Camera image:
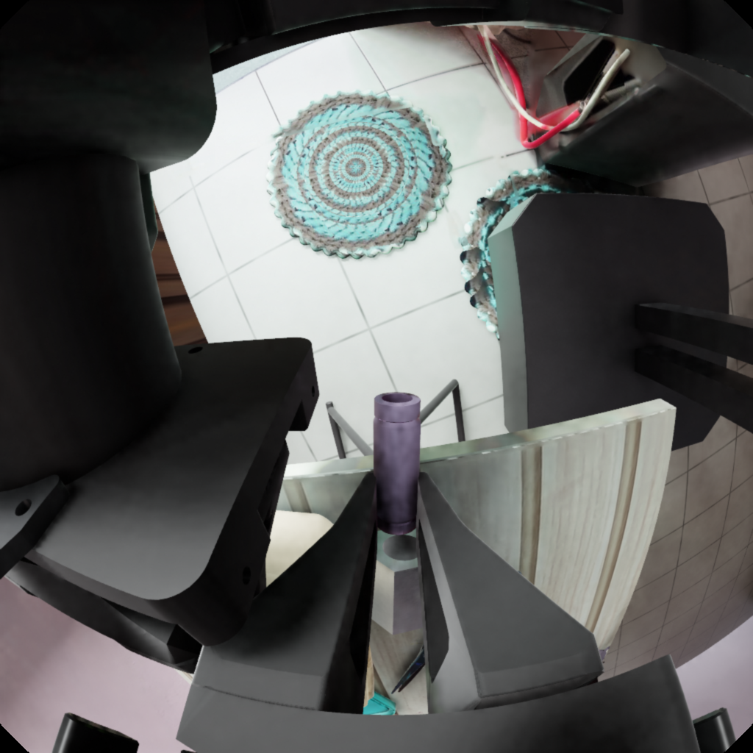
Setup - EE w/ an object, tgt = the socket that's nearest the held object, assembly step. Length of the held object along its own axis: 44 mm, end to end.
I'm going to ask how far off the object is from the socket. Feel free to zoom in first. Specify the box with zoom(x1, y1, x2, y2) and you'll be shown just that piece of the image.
zoom(240, 370, 550, 680)
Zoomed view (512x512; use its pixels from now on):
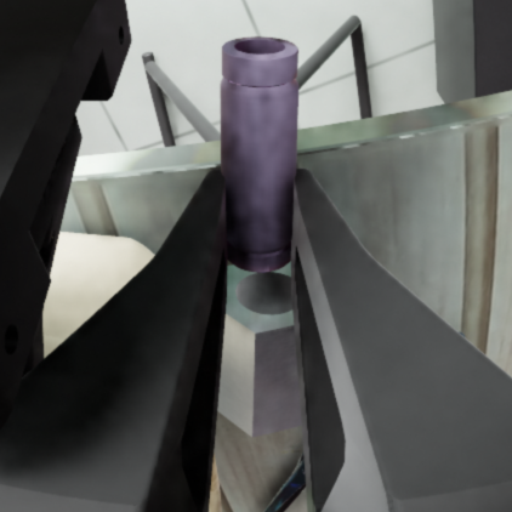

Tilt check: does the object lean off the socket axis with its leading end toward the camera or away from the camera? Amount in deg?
toward, 1 deg

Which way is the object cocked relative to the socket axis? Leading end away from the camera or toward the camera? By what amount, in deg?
toward, 1 deg

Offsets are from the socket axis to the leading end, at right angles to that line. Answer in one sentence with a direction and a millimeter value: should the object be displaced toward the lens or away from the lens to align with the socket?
It should be displaced 5.0 mm away from the lens.

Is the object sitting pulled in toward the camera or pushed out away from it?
Pulled in toward the camera, 5.0 mm.
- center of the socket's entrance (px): [269, 291]
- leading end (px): [259, 253]
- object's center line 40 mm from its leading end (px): [260, 68]
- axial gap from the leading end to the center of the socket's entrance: 15.3 mm
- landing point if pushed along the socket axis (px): [257, 307]
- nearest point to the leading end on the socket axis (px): [271, 239]
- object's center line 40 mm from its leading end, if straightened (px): [261, 69]
